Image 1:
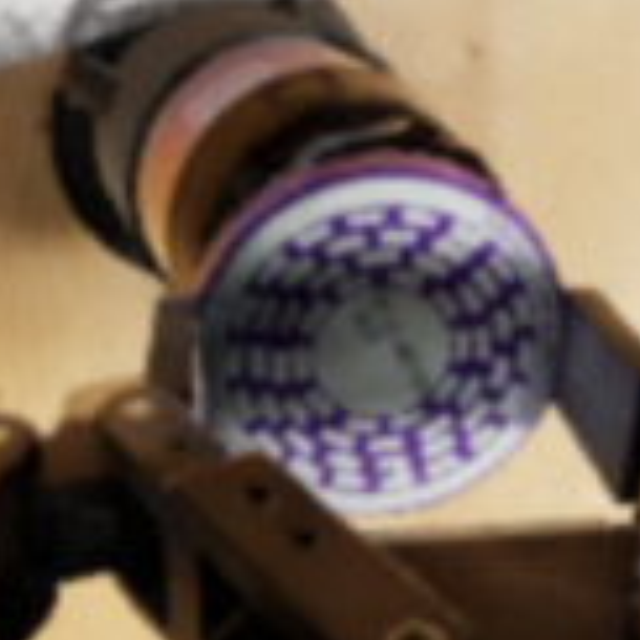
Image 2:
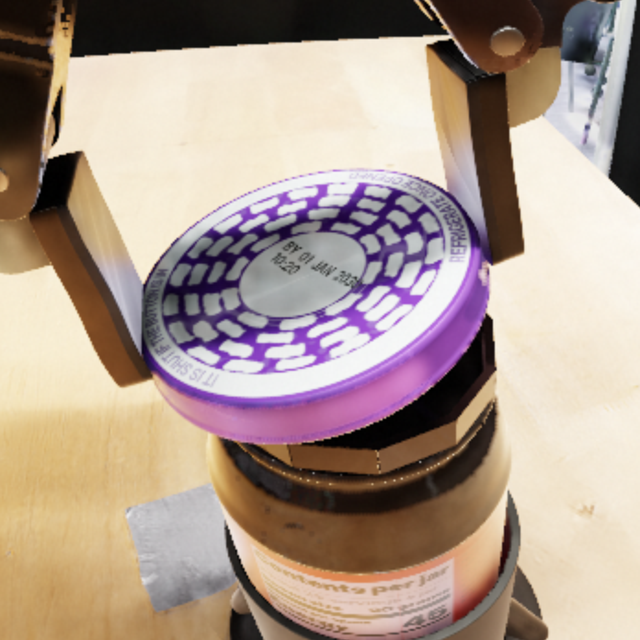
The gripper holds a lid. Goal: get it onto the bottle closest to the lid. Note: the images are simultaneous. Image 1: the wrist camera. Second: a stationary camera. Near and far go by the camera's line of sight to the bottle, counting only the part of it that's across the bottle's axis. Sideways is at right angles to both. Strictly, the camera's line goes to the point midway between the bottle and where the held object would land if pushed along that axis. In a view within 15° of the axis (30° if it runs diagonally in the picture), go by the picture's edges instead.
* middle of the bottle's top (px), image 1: (387, 286)
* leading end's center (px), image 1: (375, 336)
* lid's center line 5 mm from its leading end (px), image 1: (380, 348)
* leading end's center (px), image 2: (312, 301)
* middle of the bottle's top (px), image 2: (350, 336)
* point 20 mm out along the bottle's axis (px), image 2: (345, 255)
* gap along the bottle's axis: 13.2 mm
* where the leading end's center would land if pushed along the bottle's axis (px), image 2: (318, 353)
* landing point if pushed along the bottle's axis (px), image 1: (349, 306)

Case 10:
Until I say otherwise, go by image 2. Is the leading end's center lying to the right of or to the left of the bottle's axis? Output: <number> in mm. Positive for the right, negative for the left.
-6.8

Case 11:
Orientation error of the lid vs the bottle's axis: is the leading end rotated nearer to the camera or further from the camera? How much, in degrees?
further, 1 degree

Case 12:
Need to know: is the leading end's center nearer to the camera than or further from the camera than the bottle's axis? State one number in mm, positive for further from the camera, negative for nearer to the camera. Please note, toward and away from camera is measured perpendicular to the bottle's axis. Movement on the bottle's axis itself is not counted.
-4.5

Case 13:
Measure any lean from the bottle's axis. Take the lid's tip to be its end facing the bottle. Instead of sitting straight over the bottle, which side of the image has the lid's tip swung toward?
Right

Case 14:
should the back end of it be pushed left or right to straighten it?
right

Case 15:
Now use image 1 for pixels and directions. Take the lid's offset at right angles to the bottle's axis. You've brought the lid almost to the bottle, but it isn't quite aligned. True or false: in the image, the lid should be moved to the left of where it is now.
False

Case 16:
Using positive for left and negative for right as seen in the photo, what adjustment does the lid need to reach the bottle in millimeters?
-7.8 mm
